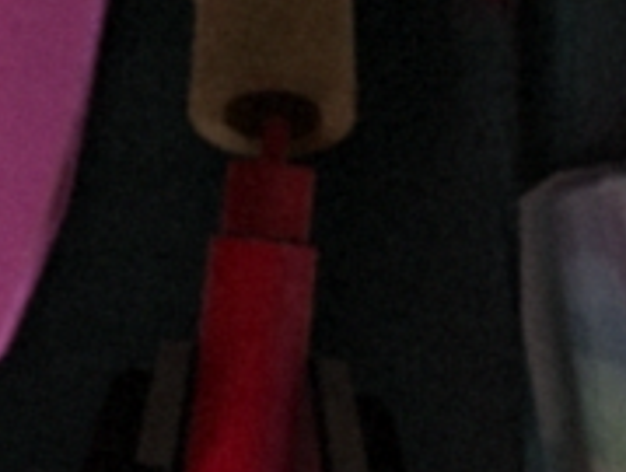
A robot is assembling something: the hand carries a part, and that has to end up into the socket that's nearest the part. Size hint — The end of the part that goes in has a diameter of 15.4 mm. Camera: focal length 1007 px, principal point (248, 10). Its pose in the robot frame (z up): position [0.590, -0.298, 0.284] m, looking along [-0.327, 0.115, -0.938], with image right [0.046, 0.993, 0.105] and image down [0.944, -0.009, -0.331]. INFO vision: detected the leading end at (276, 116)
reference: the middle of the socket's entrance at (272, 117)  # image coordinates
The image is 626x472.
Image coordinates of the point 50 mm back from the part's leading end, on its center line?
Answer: (245, 410)
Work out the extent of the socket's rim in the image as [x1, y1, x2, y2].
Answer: [222, 89, 322, 142]
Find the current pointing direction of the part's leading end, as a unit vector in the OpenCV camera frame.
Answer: [0.11, -0.97, 0.21]
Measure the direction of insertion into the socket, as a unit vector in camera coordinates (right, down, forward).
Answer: [0.03, -0.80, 0.60]
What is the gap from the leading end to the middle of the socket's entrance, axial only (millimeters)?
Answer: 0.9 mm
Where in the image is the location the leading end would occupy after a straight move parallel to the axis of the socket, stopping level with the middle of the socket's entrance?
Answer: (276, 112)
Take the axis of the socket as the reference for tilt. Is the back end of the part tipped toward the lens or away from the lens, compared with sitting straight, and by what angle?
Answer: Away from the lens, 25°
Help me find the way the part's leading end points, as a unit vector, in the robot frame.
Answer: [-0.98, 0.14, 0.14]
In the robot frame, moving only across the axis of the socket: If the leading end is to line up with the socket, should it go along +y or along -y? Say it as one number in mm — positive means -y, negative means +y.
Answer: +0.6
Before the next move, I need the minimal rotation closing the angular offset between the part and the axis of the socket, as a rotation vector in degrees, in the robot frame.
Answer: [-3, -25, 2]
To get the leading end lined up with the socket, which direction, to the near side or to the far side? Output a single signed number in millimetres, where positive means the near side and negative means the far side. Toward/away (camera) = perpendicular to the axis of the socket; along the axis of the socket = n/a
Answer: -1.7
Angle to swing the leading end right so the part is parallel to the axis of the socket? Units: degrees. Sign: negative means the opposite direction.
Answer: -5
